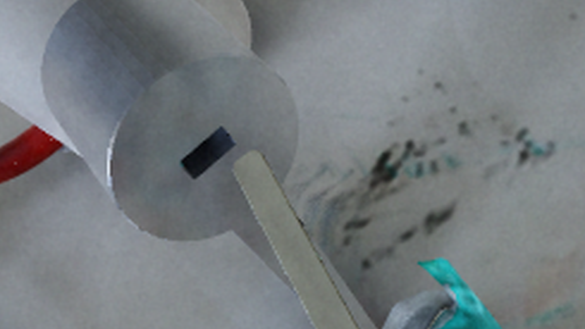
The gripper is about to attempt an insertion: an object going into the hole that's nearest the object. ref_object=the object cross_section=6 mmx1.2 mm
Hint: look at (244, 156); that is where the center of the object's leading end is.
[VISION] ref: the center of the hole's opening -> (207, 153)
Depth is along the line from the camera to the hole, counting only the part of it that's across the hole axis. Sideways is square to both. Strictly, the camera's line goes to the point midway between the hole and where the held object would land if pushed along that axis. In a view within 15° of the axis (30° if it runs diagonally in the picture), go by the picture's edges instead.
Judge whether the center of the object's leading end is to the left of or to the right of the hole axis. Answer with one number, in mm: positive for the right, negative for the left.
+4.3

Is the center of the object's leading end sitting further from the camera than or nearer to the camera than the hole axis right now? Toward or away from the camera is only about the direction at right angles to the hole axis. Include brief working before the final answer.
Leading end at (244, 156), hole at (207, 153)
Gap along the axis ≈ 2.7 mm
Pushed straight in, it lands at (238, 149)
Its miss has a component of 17.8 px further from the camera
Scale that way ≈ 4.54 px/mm
Offset = 17.8 / 4.54 = 3.9 mm
Answer: further

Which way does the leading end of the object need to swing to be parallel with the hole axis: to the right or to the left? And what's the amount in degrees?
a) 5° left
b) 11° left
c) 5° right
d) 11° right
b

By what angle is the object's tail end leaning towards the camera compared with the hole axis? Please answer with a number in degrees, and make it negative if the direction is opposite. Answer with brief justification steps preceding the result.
Leading end at (244, 156)
30 mm back along its center line: (314, 285)
If it were straight, that would be at (327, 244)
The difference has a component of 26.2 px further from the camera
At about 4.45 px/mm, that's 26.2 / 4.45 = 5.9 mm
Its tail end leans asin(5.9 / 30) = 11° that way, so its leading end points nearer to the camera
Answer: -11

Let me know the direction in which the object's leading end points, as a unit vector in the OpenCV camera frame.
[-0.39, -0.74, 0.55]

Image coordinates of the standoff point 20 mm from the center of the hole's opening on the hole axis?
(258, 209)
